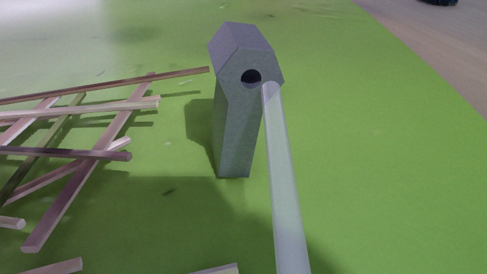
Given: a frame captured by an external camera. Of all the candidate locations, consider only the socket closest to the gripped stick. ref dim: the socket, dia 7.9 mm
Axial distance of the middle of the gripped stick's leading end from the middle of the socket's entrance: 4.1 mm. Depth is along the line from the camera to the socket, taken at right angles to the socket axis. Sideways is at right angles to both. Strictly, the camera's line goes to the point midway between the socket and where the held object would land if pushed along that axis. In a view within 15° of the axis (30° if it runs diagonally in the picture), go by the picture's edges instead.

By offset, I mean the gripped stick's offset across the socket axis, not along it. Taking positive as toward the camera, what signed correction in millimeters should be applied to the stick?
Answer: +5.7 mm
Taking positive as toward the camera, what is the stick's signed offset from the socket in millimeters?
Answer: -5.7 mm
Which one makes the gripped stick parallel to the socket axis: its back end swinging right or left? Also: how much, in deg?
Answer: right, 10.6 degrees
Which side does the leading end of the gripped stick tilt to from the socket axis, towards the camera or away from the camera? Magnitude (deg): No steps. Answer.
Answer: towards, 1.1 degrees
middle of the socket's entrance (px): (251, 79)
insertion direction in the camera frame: [-0.17, -0.49, 0.86]
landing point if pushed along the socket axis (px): (268, 85)
